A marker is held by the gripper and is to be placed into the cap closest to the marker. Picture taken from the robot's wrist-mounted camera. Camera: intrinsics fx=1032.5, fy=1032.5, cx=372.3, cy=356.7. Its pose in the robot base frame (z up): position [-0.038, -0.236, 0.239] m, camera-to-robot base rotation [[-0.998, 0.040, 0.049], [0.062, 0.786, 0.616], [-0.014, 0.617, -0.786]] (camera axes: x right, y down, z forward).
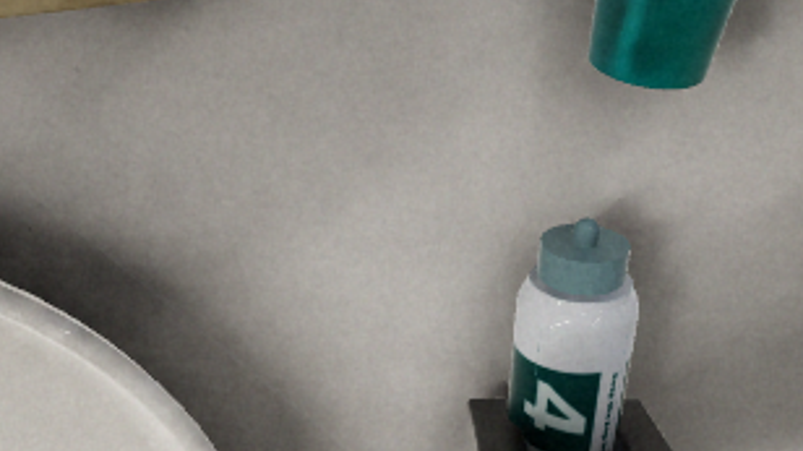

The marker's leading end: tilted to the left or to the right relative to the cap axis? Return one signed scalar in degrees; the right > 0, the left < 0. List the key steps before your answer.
Leading end at [588, 218]
30 mm back along its center line: [565, 397]
If it were straight, that would be at [546, 384]
The difference has a component of 20.8 px to the right
At about 6.56 px/mm, that's 20.8 / 6.56 = 3.2 mm
Its tail end leans asin(3.2 / 30) = 6° that way, so its leading end points to the left
=> -6

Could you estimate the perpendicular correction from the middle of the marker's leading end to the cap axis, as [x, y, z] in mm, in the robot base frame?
[-2.3, 0.3, 0.6]

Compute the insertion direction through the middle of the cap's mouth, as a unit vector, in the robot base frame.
[-0.15, -0.99, 0.00]

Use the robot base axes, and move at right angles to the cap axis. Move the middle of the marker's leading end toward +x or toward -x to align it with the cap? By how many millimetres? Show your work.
Move to the right ≈ 2.4 mm, along [-0.95, 0.14, 0.27]
Move further from the camera ≈ 0.0 mm, along [-0.27, 0.04, -0.96]
x: 2.4 × -0.95 + 0.0 × -0.27 = -2.3 mm
=> 2.3 mm -x

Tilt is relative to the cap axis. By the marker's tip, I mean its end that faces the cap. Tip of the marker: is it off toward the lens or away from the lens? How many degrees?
Away from the lens, 5°

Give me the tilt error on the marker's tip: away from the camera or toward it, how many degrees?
Away from the camera, 5°

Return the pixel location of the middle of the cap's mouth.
[646, 65]

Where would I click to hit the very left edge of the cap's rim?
[592, 55]

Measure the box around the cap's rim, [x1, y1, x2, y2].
[593, 44, 700, 88]

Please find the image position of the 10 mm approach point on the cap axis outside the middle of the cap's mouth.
[627, 139]

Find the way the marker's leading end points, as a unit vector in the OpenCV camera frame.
[0.01, -0.85, -0.53]

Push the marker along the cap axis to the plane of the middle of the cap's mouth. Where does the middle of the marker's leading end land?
[626, 62]
